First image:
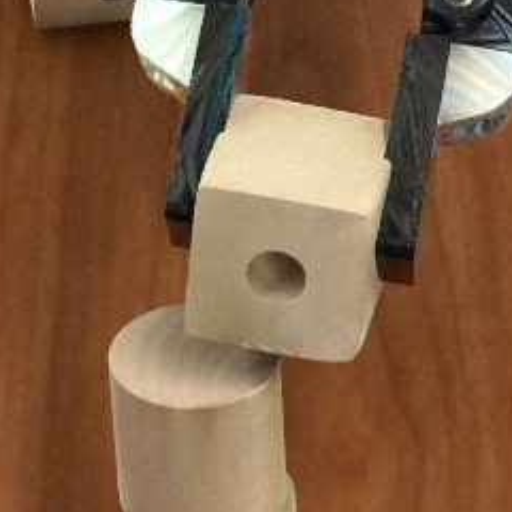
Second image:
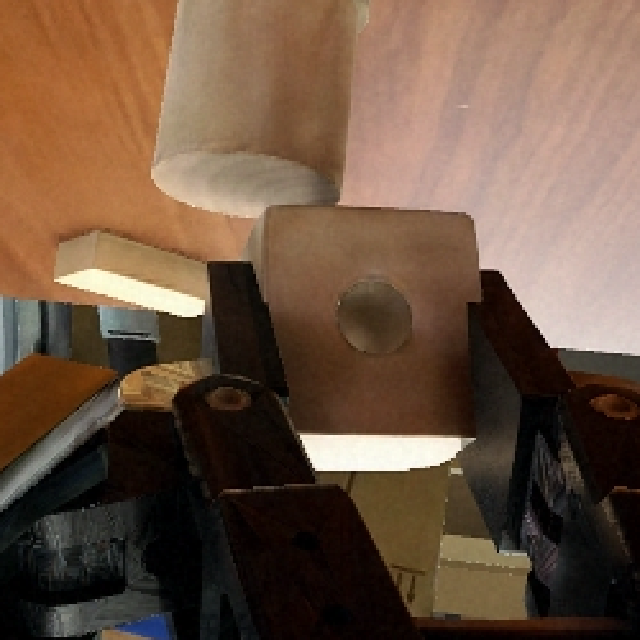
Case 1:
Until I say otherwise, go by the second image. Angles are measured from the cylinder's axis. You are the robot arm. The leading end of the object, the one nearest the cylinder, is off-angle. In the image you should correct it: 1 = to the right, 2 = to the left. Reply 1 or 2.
1
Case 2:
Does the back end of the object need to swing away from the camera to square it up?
Yes
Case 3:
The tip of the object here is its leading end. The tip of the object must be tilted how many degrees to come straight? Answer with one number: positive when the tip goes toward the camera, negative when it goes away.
+2°
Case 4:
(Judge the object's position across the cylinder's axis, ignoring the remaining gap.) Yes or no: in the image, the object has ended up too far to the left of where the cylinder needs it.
No
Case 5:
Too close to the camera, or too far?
Too close.
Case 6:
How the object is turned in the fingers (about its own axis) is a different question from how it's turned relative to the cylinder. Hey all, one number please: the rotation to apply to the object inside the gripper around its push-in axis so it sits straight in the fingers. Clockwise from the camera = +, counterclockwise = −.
-3°
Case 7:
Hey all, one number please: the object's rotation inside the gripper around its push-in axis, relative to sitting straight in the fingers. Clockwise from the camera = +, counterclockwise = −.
3°
